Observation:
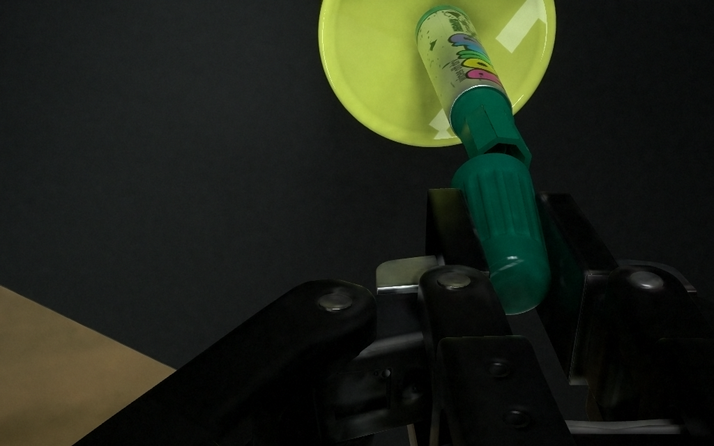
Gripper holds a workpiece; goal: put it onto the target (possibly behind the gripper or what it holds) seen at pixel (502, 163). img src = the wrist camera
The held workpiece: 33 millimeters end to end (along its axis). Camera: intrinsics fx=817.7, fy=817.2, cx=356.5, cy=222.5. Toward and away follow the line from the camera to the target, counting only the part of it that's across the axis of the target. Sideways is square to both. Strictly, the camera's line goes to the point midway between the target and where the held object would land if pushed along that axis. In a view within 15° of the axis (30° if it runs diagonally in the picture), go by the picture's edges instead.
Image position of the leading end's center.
(489, 186)
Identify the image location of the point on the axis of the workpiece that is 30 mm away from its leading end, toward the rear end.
(509, 281)
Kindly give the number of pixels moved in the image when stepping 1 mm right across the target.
4.6
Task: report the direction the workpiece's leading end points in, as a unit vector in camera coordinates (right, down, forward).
[0.00, -0.62, 0.78]
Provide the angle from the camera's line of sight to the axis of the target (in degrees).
26°
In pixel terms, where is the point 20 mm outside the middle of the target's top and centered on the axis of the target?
(520, 202)
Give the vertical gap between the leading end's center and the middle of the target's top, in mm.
9.5 mm
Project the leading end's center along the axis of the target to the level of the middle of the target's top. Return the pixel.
(482, 168)
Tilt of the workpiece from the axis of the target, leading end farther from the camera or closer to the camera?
Closer
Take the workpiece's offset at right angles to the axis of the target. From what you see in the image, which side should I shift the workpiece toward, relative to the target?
The right
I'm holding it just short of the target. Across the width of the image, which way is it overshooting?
To the left.
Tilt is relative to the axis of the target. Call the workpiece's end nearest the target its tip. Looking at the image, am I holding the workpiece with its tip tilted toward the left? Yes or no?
No
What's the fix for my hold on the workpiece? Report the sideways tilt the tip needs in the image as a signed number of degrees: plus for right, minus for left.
-6°
